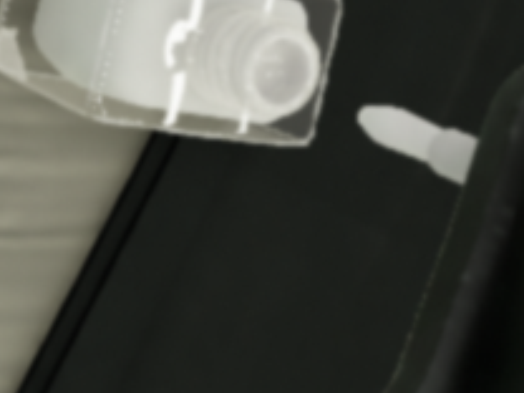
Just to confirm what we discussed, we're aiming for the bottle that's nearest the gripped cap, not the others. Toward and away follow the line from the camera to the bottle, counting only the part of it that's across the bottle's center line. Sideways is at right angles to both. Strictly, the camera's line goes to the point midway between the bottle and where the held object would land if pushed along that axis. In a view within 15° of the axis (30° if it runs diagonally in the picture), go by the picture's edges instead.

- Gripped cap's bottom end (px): (367, 115)
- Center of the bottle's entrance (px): (283, 71)
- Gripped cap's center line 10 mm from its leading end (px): (431, 144)
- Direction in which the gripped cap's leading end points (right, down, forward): [-0.62, -0.13, 0.77]
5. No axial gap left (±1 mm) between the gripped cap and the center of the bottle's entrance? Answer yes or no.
No
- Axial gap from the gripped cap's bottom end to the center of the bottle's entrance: 21.1 mm
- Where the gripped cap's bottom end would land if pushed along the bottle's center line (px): (255, 77)
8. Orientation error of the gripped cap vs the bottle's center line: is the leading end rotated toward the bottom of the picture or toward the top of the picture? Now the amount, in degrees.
4 degrees up
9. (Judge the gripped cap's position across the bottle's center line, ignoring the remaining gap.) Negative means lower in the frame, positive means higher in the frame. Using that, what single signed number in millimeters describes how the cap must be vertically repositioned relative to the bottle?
+1.6 mm
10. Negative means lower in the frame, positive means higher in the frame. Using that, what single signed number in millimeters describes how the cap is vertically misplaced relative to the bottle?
-1.6 mm
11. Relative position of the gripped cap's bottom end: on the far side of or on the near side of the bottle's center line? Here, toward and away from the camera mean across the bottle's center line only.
Near side
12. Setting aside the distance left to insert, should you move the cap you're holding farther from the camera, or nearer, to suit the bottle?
Farther
